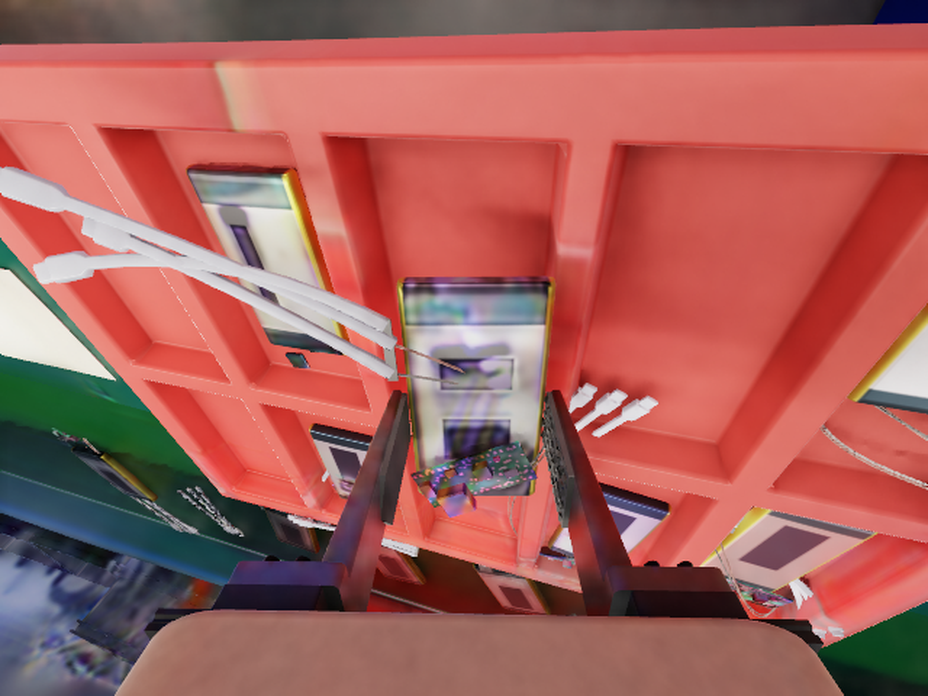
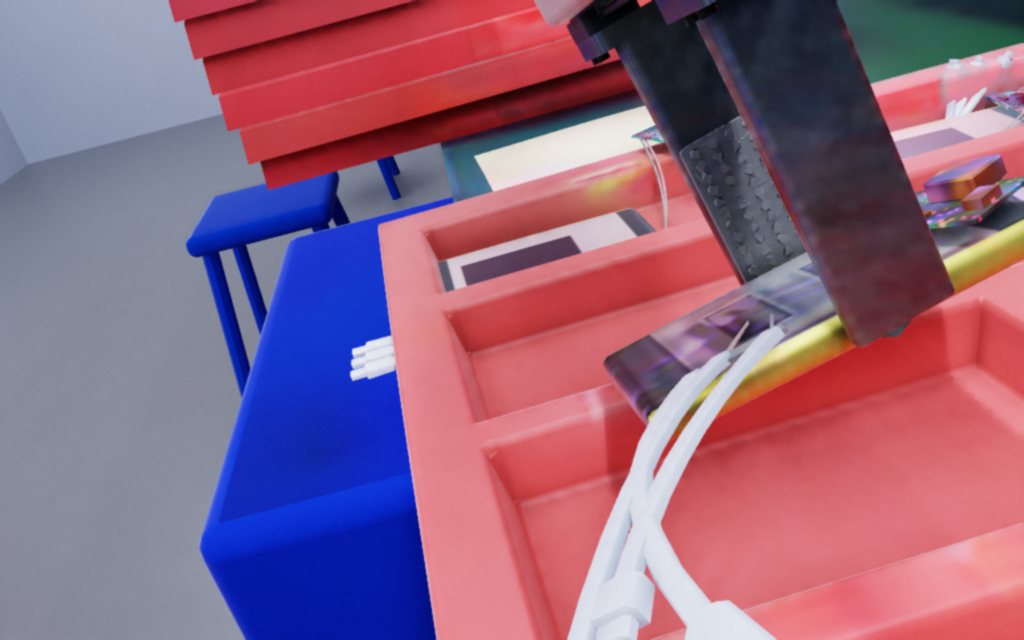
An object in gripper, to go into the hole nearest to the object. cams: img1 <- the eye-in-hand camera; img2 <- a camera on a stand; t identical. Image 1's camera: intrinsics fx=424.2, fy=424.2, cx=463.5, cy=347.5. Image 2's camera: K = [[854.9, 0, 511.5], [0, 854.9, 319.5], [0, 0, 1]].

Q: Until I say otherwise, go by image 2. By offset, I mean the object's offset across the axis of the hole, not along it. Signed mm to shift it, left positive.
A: 4.8 mm

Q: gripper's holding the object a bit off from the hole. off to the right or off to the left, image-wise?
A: to the right

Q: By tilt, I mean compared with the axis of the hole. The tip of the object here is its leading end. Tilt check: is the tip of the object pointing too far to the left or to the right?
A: right

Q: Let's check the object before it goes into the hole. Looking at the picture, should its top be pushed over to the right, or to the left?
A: Right

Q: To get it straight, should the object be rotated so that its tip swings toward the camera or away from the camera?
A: Away from the camera

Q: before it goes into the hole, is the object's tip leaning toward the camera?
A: yes

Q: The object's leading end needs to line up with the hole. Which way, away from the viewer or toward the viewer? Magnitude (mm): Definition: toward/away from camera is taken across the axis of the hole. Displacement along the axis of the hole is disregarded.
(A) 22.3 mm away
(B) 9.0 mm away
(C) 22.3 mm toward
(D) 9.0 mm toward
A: C

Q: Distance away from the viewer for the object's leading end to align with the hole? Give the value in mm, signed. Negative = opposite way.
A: -22.3

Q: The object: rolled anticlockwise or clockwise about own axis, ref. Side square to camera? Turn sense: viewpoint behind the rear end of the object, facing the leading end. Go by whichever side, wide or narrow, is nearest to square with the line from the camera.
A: anticlockwise

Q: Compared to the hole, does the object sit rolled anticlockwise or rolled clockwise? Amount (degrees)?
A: anticlockwise, 0.2°
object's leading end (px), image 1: (476, 393)
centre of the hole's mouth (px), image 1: (452, 325)
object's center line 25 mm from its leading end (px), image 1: (476, 432)
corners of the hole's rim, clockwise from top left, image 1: (321, 132), (570, 142), (534, 446), (393, 417)
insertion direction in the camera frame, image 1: [0.27, -0.66, 0.70]
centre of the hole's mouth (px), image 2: (807, 449)
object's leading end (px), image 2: (816, 320)
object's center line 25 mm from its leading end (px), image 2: (782, 239)
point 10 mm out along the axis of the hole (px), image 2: (804, 419)
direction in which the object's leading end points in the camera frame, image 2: [0.45, 0.86, 0.23]
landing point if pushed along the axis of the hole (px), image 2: (822, 400)
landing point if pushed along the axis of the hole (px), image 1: (489, 352)

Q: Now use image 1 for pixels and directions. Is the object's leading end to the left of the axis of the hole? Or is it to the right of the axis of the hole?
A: right

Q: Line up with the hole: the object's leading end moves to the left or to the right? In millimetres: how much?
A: left, 21.4 mm
